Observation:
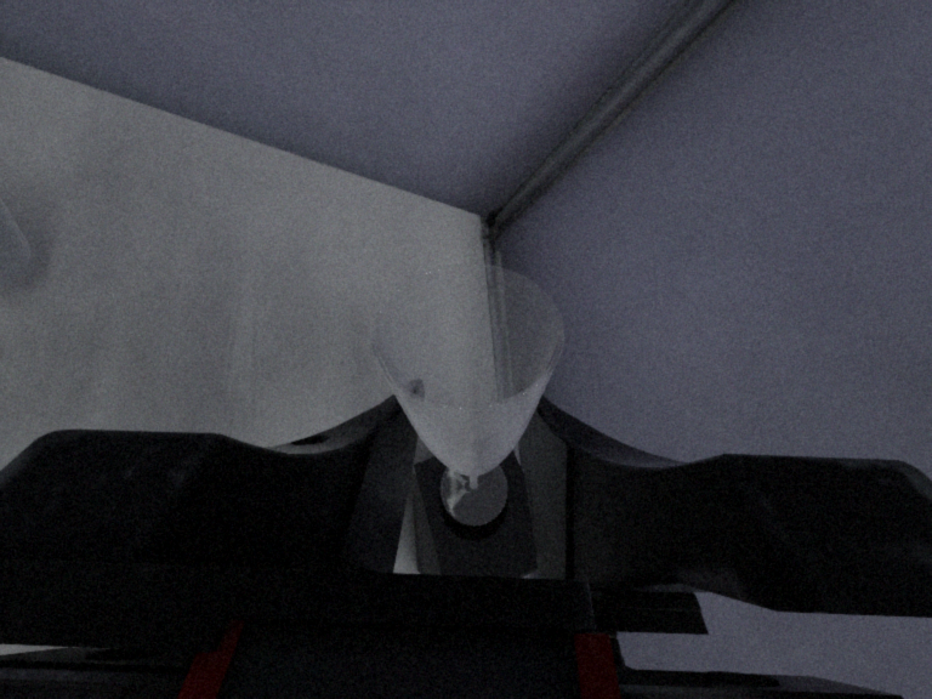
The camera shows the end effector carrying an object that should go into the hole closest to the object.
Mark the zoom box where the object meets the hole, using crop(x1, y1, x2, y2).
crop(340, 340, 600, 600)
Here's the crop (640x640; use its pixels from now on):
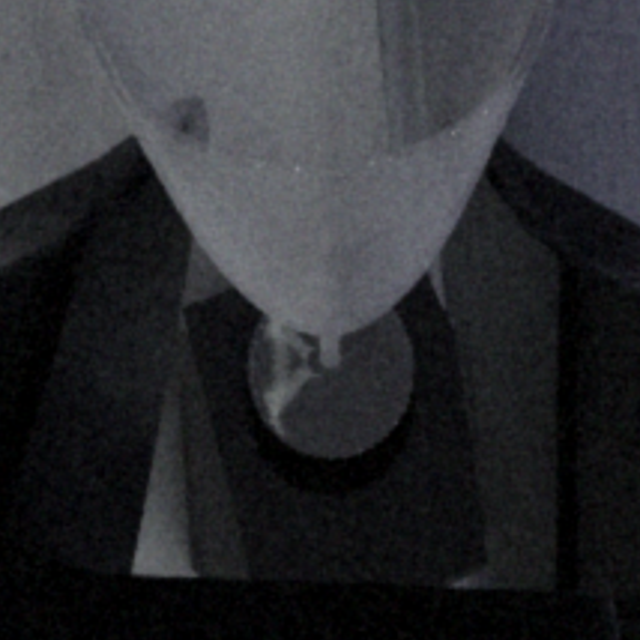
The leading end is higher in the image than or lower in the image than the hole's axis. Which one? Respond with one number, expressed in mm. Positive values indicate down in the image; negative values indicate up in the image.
-9.0
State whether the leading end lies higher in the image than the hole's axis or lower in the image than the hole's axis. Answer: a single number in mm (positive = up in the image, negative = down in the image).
9.0
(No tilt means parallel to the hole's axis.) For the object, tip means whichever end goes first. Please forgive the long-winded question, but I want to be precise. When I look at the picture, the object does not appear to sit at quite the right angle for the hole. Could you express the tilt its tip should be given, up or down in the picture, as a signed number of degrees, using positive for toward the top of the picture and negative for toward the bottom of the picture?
-3.3°
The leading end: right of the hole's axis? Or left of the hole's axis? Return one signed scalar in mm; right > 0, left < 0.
0.6
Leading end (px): [330, 362]
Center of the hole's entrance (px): [329, 393]
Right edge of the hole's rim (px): [414, 393]
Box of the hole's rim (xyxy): [244, 308, 414, 493]
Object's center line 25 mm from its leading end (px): [329, 344]
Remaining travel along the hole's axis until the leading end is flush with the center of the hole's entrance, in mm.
Hard to tell when looking along the axis: probably 0 to 28 mm. A side view would settle it.
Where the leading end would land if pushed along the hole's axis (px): [330, 365]
